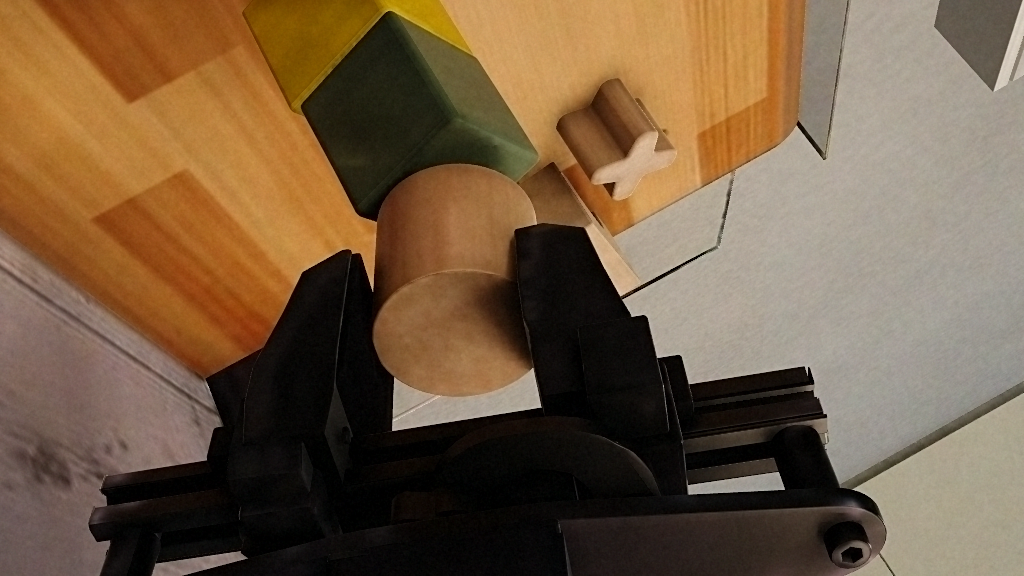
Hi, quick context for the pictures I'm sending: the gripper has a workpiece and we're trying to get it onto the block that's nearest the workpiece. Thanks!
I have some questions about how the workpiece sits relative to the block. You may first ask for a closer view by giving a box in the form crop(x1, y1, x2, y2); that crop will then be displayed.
crop(180, 0, 640, 460)
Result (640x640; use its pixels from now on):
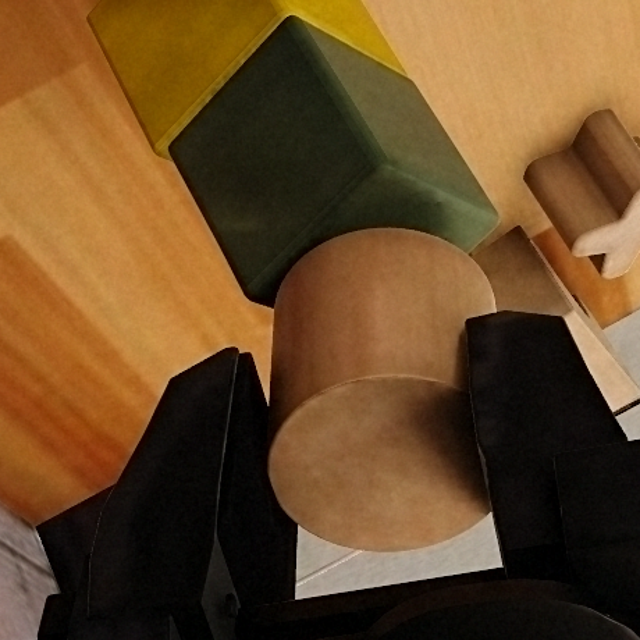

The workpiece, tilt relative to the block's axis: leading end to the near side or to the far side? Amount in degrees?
Far side, 24 degrees

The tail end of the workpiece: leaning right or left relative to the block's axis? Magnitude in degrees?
Left, 17 degrees

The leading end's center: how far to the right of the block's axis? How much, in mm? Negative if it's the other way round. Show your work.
Leading end at (385, 316), block at (379, 262)
Gap along the axis ≈ 8.0 mm
Pushed straight on, it lands at (359, 270)
Its miss has a component of 22.2 px left
Scale that way ≈ 7.63 px/mm
Offset = 22.2 / 7.63 = 2.9 mm
Answer: -2.9
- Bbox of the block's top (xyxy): [242, 164, 508, 345]
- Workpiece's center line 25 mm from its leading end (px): (389, 450)
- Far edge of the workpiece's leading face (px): (416, 395)
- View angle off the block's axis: 57 degrees
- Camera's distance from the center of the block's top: 20.8 cm
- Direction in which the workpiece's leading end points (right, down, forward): [-0.06, -0.66, 0.75]
